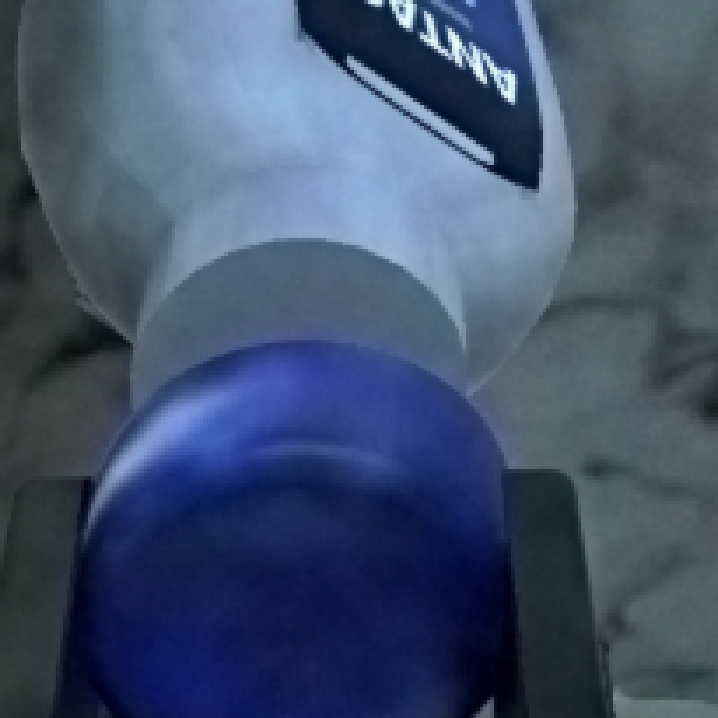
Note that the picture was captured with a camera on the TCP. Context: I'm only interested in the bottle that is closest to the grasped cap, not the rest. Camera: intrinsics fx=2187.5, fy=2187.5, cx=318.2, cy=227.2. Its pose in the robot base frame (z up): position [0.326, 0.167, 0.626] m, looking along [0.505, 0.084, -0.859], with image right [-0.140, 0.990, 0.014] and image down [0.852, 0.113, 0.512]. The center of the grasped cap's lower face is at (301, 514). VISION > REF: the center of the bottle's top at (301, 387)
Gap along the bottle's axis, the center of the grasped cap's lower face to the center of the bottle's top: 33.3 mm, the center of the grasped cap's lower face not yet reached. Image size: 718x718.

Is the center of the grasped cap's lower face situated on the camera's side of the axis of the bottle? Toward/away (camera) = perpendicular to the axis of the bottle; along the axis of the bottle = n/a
Yes
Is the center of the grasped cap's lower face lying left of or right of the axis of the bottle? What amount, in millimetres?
Left, 0.1 mm
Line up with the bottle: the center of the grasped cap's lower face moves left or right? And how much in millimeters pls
Right, 0.1 mm
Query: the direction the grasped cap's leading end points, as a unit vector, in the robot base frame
[-0.01, 0.00, -1.00]
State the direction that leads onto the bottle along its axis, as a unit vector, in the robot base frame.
[0.00, 0.00, -1.00]
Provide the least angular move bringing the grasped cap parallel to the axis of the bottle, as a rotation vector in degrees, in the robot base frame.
[0, -1, 0]
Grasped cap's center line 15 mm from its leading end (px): (301, 625)
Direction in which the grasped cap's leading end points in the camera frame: [-0.01, -0.52, 0.85]
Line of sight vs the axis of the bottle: 35°
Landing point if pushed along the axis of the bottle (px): (299, 313)
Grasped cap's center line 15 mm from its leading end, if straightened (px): (302, 624)
